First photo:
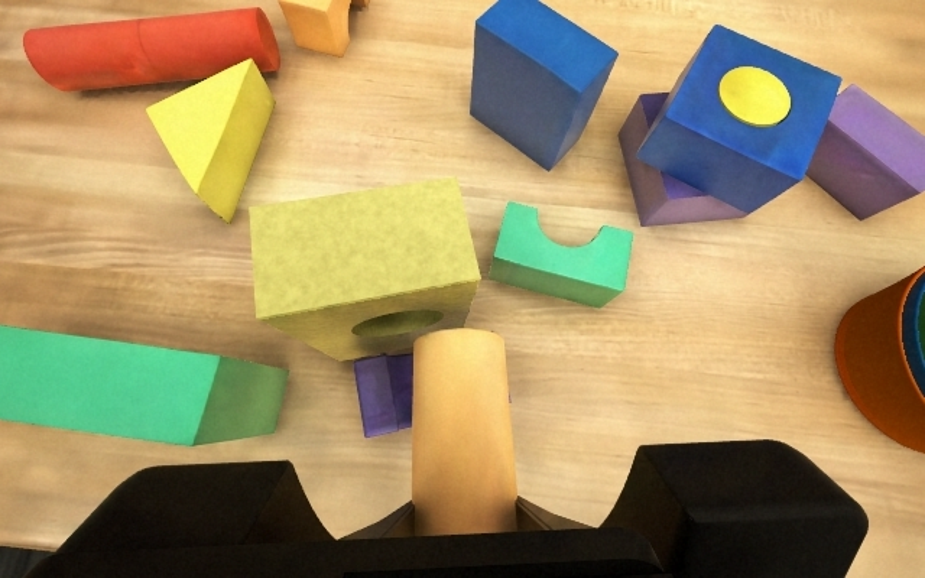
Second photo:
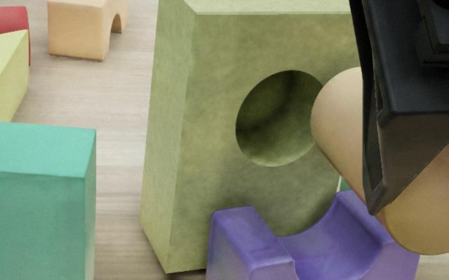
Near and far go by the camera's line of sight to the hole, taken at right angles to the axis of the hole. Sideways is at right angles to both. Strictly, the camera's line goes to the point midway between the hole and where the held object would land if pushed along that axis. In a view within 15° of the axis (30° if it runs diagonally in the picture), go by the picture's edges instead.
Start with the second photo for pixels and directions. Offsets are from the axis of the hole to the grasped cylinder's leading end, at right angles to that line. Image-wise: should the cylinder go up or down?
Down
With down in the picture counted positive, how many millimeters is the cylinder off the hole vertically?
-21.2 mm
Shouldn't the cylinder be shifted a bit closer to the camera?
Yes
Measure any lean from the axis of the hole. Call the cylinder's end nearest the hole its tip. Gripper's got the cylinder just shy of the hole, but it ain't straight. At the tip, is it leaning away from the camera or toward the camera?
Away
